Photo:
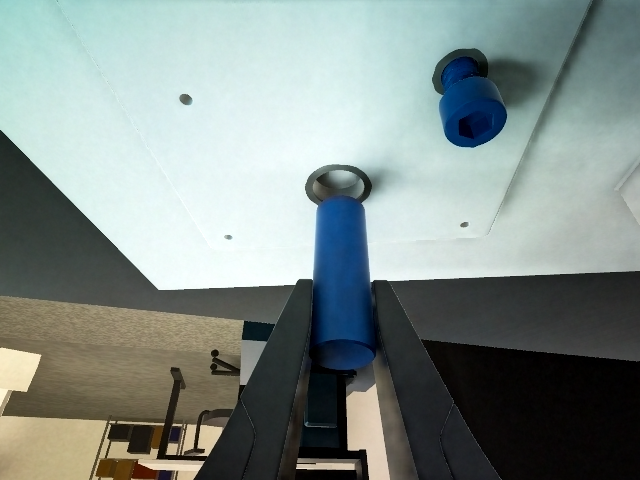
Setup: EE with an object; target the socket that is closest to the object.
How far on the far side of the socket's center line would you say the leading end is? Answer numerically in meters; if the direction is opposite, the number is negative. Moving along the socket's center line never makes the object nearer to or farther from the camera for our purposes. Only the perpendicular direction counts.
0.003
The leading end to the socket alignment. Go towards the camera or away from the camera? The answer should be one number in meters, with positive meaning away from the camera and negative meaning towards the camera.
-0.003
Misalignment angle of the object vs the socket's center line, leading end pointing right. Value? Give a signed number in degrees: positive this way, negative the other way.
0
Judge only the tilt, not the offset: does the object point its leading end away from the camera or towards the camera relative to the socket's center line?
away
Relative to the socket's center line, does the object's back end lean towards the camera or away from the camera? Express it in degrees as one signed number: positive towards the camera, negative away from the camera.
7
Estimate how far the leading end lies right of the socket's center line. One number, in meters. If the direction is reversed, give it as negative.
0.001
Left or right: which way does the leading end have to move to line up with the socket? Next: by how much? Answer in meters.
left, 0.001 m
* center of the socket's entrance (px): (338, 188)
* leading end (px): (340, 212)
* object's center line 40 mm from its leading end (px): (342, 321)
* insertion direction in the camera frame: [0.01, -0.82, 0.57]
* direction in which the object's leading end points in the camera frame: [0.03, -0.74, 0.67]
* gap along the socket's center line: 0.007 m
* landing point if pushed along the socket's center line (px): (340, 195)
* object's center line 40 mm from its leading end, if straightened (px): (343, 330)
